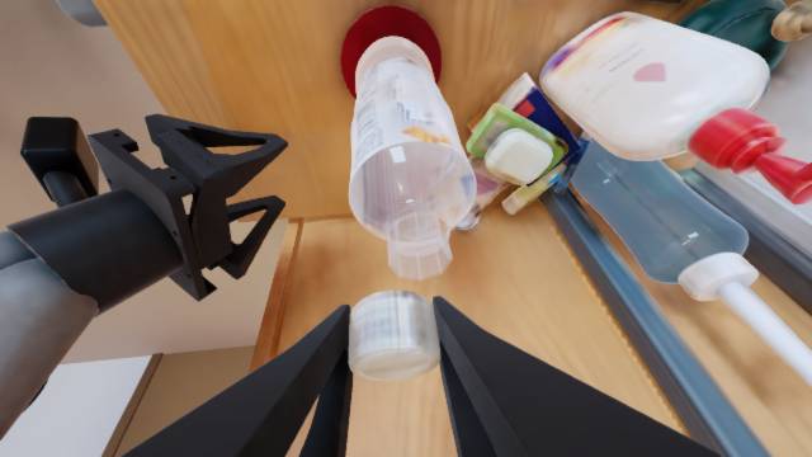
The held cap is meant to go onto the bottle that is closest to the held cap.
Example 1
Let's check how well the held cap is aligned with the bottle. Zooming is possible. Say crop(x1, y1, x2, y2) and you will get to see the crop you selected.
crop(250, 190, 440, 380)
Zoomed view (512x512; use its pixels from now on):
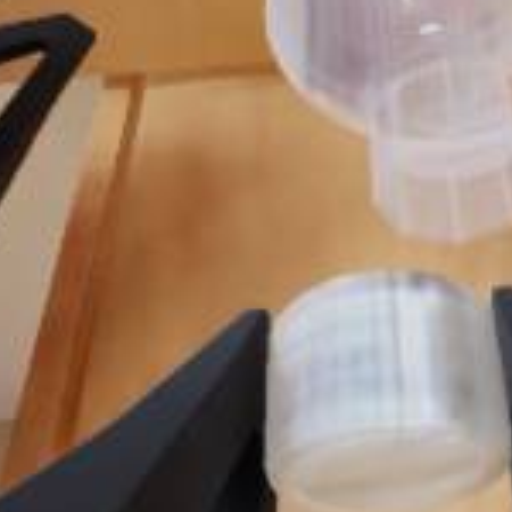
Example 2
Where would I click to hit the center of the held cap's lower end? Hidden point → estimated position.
(382, 324)
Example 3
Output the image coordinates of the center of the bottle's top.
(459, 195)
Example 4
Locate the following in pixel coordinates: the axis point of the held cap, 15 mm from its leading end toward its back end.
(389, 439)
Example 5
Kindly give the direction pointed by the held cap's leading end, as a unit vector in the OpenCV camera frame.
[-0.09, -0.71, 0.70]
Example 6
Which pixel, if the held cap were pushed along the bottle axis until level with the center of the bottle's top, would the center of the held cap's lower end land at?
(377, 229)
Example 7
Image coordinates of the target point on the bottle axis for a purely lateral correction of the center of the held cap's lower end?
(473, 290)
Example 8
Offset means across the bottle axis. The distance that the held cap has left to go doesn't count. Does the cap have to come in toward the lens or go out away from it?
in
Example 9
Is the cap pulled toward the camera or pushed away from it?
pushed
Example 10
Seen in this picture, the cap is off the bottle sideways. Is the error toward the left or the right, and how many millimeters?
Toward the left, 12.1 mm
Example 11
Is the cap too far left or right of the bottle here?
left
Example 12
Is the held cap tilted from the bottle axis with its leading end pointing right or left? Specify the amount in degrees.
left, 0.1°
